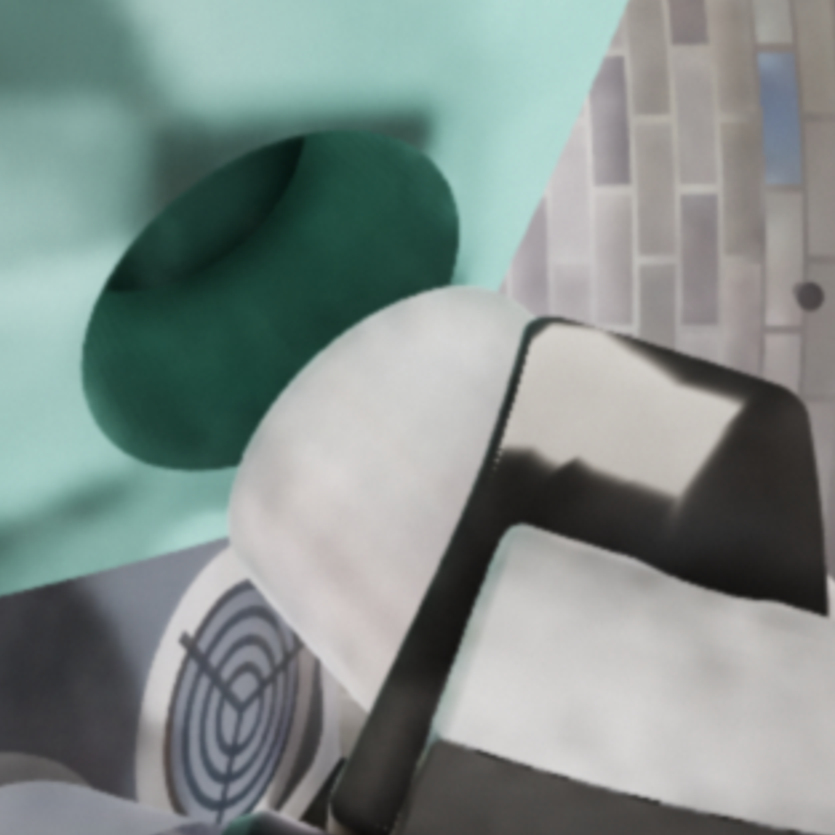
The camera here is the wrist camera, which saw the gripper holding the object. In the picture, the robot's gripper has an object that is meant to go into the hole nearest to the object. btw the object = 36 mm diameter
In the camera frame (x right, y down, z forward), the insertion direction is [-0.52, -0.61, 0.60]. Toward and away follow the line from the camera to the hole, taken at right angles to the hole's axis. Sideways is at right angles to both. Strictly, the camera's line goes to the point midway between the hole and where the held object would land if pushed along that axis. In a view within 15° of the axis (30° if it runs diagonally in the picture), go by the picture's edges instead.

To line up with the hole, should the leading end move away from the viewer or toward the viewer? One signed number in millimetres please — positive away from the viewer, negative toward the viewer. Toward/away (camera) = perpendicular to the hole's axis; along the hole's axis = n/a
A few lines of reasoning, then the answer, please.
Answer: Leading end at (382, 439), hole at (287, 322)
Gap along the axis ≈ 9.5 mm
Pushed straight in, it lands at (331, 374)
Its miss has a component of 67.1 px away from the viewer
Scale that way ≈ 6.1 px/mm
Offset = 67.1 / 6.1 = 11.0 mm
So: -11.0

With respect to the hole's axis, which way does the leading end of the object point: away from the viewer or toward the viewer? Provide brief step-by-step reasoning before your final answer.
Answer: If it were straight, the object would be seen about 62° from end-on
It's seen about 59° from end-on
Its rear end leans 62 - 59 = 3° toward the viewer, so its leading end points away from the viewer
So: away

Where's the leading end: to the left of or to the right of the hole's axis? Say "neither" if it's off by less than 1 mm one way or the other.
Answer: neither
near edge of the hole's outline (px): (185, 190)
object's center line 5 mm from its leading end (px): (415, 471)
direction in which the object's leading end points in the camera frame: [-0.58, -0.52, 0.63]
